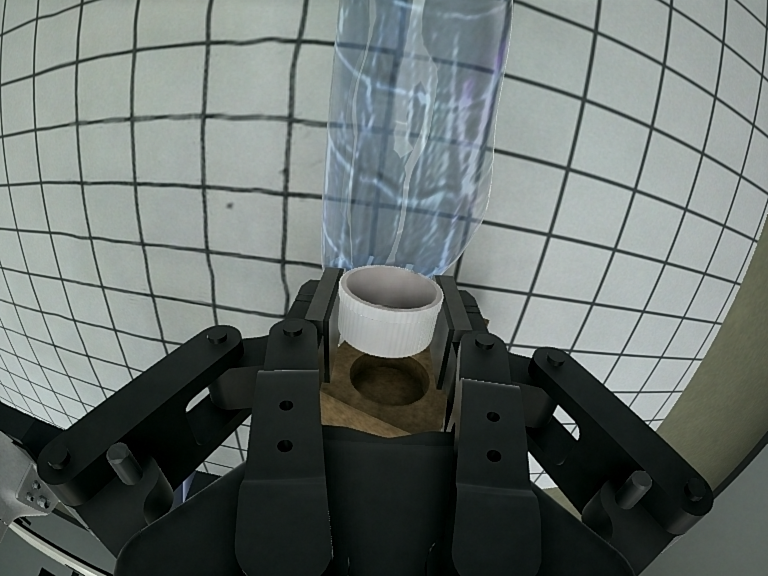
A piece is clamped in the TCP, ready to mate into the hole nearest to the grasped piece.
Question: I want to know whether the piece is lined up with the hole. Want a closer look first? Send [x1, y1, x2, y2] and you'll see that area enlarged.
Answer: [230, 250, 470, 490]
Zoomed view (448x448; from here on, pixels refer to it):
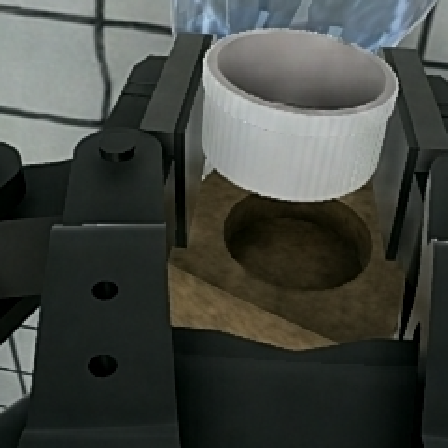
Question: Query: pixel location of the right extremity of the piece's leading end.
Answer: (376, 165)
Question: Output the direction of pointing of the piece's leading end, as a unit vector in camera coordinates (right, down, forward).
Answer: [-0.13, 0.89, 0.43]
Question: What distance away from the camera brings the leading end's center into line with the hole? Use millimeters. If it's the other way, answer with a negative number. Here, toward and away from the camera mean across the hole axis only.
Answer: 9.8
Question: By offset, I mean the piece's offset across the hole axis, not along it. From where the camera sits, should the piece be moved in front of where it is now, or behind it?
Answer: behind
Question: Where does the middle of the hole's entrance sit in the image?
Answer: (298, 235)
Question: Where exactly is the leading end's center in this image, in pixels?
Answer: (289, 151)
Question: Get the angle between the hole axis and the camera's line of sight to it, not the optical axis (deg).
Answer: 47
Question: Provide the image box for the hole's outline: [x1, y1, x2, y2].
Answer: [223, 187, 372, 291]
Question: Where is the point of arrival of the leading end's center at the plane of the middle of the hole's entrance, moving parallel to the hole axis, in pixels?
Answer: (270, 263)
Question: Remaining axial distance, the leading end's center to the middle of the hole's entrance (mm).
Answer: 28.5 mm
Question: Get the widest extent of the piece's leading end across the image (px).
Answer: 177
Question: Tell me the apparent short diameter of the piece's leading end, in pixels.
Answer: 95
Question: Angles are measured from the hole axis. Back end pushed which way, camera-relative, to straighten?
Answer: Toward the camera.
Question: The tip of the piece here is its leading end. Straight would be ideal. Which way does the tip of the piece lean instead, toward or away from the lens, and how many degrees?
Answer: Toward the lens, 4°
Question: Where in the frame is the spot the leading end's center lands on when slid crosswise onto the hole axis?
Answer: (320, 125)
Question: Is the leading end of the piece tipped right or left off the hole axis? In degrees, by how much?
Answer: 1 deg right
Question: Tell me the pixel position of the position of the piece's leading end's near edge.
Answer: (278, 203)
